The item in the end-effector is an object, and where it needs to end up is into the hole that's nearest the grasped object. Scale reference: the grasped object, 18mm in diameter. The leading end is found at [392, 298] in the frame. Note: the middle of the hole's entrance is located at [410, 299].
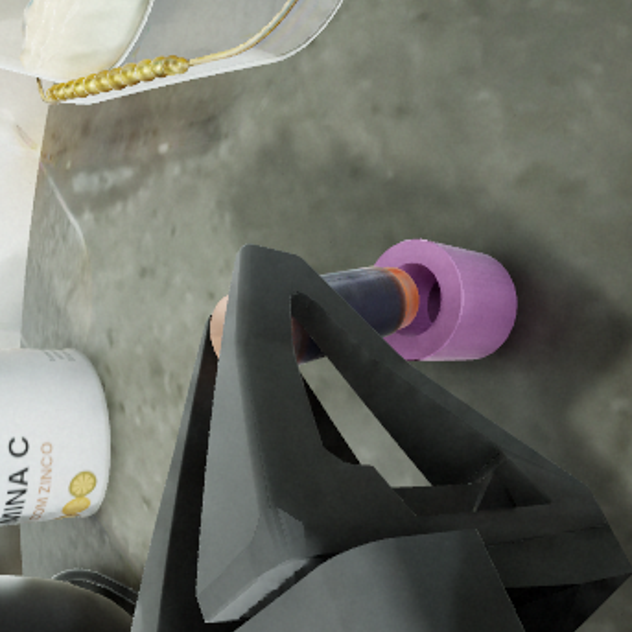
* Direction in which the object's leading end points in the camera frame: [0.44, -0.16, 0.88]
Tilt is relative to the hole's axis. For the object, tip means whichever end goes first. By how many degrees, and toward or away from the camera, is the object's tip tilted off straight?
6.8 degrees, away from the camera.
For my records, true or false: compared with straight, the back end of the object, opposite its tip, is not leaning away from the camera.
True
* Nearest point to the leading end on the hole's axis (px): [393, 297]
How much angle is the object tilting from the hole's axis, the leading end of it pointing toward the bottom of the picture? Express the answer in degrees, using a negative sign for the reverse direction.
-10.3
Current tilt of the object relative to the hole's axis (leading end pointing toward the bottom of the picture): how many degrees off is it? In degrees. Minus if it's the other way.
-10.3
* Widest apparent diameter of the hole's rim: 74 px
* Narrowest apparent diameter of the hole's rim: 59 px
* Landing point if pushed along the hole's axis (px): [409, 299]
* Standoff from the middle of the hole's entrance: 8 mm
